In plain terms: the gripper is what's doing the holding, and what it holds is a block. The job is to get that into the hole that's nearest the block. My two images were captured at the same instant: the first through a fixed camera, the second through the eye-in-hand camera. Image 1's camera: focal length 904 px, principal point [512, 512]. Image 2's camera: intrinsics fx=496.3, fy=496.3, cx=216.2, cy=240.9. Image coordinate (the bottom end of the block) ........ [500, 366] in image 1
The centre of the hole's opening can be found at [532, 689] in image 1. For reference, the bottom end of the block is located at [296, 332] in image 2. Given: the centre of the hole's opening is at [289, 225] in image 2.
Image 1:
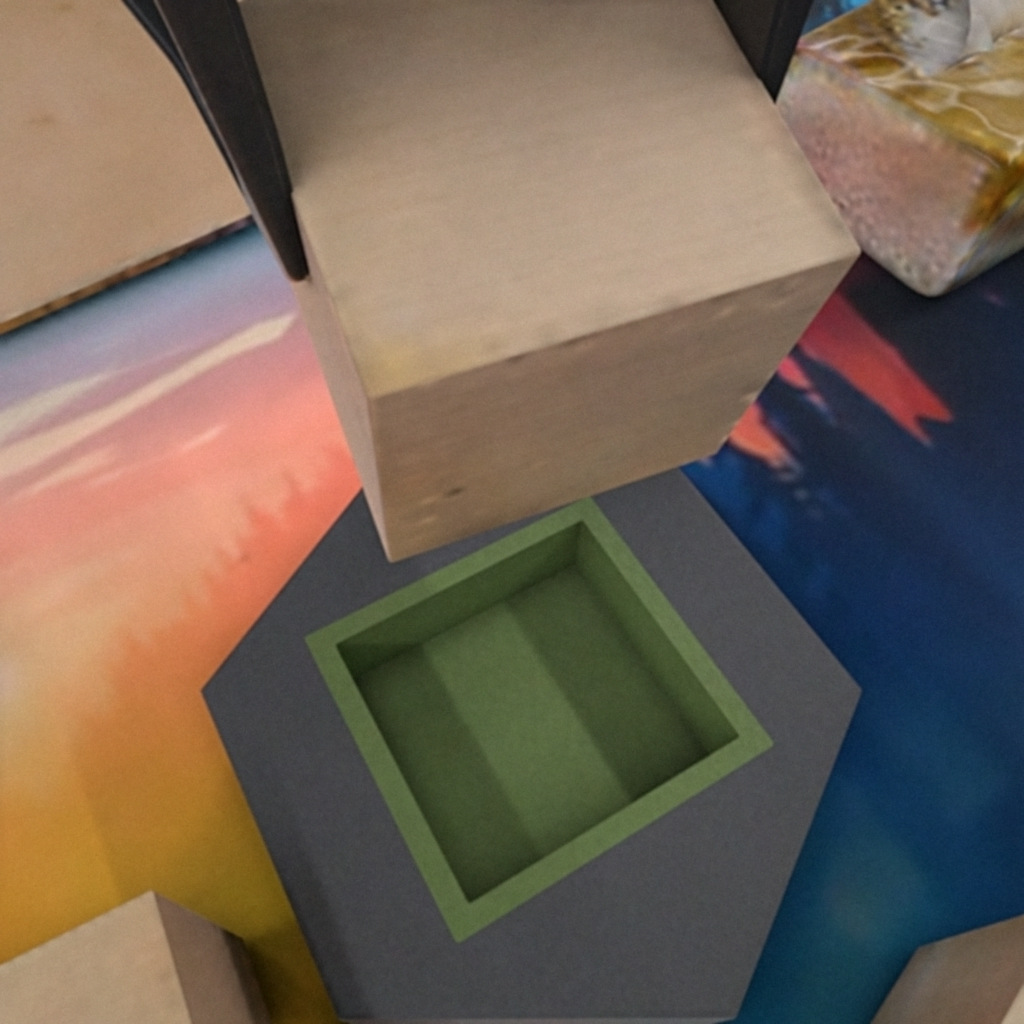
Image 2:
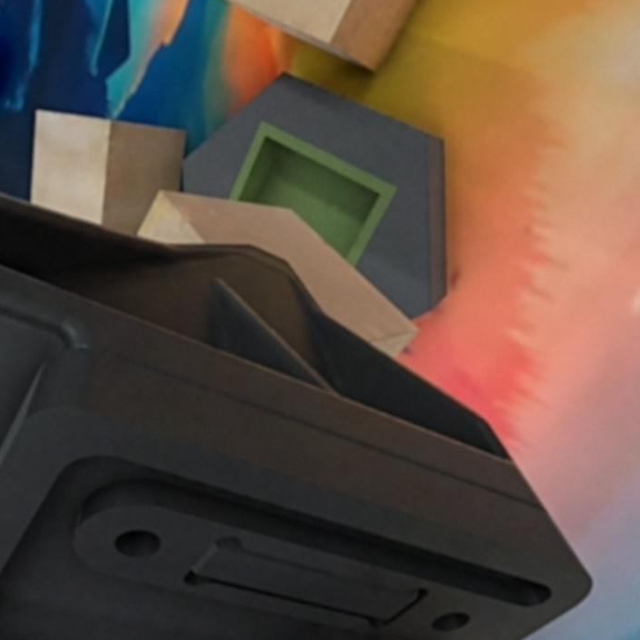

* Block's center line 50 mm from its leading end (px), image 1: [528, 169]
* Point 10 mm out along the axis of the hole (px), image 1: [533, 670]
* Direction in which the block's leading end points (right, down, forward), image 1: [-0.09, 0.35, 0.93]
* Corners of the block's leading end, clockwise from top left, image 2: [291, 208], [420, 330], [302, 460], [208, 333]
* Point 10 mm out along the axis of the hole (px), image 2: [278, 227]
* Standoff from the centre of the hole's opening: 51.1 mm
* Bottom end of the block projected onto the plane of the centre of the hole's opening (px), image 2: [349, 302]
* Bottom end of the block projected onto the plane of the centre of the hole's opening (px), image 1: [500, 516]

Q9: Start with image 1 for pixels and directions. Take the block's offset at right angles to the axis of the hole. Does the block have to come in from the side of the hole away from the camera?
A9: Yes

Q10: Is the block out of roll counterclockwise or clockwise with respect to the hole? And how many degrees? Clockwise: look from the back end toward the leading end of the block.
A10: Clockwise, 8.5 degrees

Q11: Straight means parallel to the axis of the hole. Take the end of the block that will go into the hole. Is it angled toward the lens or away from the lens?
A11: Away from the lens

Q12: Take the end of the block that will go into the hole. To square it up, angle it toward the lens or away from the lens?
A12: Toward the lens

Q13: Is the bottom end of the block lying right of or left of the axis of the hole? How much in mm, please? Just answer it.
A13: Left, 7.7 mm

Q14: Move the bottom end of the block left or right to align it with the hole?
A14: Right

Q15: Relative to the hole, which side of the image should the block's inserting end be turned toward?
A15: Right

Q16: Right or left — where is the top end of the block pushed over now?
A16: It is pushed over to the right.
